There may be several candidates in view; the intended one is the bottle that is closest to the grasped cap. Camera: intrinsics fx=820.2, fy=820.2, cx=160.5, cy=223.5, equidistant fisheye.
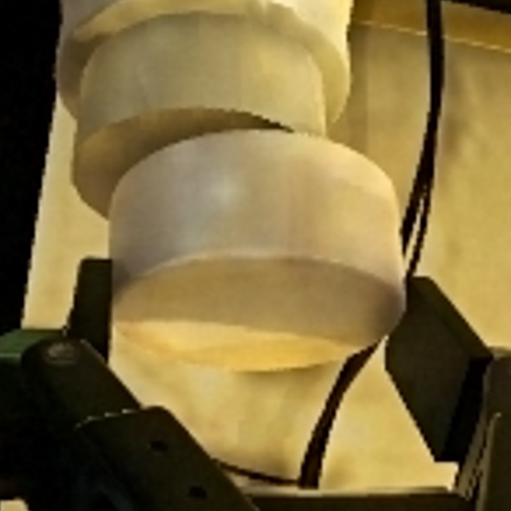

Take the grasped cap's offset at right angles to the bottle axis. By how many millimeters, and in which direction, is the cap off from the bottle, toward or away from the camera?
4.9 mm away from the camera
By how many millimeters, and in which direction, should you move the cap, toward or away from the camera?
4.9 mm toward the camera
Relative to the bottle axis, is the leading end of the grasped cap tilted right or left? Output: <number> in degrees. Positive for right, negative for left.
-1
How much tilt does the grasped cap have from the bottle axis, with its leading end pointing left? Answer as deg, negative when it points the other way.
1
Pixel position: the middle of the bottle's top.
(200, 184)
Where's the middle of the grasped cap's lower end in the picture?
(253, 209)
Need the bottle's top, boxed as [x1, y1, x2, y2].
[71, 107, 329, 241]
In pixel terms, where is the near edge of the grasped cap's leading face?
(258, 125)
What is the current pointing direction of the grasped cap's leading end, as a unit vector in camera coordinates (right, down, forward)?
[0.03, -0.87, 0.49]
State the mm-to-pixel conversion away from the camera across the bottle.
2.4
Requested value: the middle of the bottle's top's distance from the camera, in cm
17.5 cm
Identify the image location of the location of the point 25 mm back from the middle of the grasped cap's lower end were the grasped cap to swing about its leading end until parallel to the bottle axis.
(253, 317)
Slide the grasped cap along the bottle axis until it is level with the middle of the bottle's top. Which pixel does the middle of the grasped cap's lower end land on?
(253, 196)
